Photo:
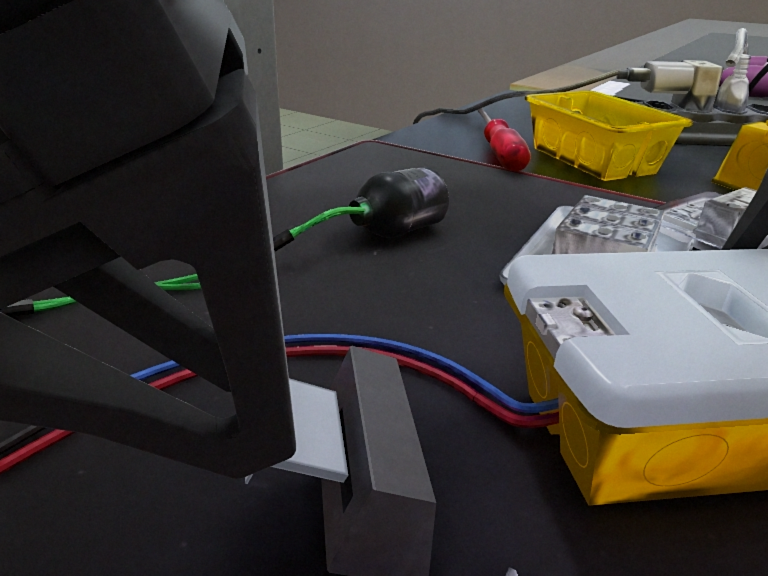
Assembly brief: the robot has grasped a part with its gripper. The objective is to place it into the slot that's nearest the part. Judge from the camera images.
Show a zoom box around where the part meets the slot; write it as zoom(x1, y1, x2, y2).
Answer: zoom(270, 320, 500, 550)
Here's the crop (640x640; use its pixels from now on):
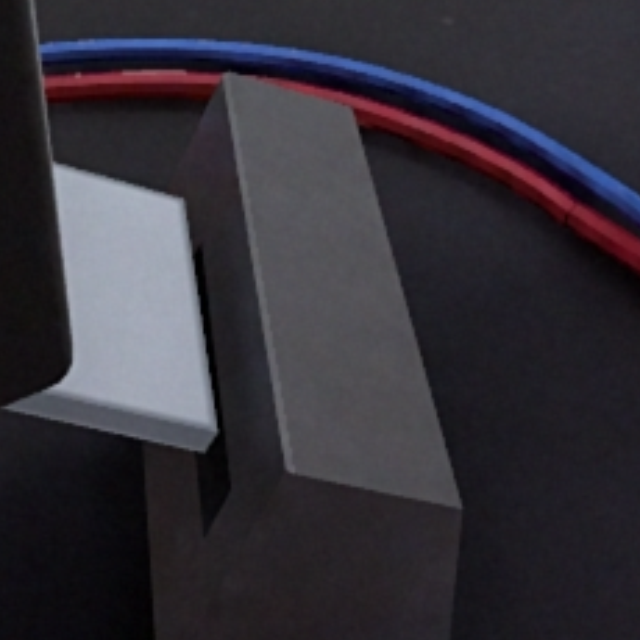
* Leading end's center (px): [193, 316]
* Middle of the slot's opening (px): [202, 378]
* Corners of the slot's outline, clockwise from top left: [201, 241], [231, 489], [203, 539], [178, 286]
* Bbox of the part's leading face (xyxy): [172, 199, 217, 452]
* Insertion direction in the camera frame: [0.90, 0.30, 0.31]
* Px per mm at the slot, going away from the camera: 3.5
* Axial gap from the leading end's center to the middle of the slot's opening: 0.39 cm
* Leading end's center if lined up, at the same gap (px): [161, 368]
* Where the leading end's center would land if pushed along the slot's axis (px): [234, 326]
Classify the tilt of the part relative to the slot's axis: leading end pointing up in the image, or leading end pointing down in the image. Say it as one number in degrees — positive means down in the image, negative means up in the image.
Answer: 0.8
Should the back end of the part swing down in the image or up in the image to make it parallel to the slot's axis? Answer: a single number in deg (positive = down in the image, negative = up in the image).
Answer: 0.8
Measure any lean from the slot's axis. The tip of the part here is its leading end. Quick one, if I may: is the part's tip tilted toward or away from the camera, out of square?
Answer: Away
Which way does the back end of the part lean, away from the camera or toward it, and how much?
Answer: Toward the camera, 4.8 degrees.
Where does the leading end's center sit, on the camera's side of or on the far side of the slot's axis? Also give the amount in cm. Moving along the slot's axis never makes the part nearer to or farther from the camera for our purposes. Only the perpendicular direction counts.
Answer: 0.56 cm to the camera's side
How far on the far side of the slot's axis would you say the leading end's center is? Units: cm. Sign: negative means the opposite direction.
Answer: -0.56
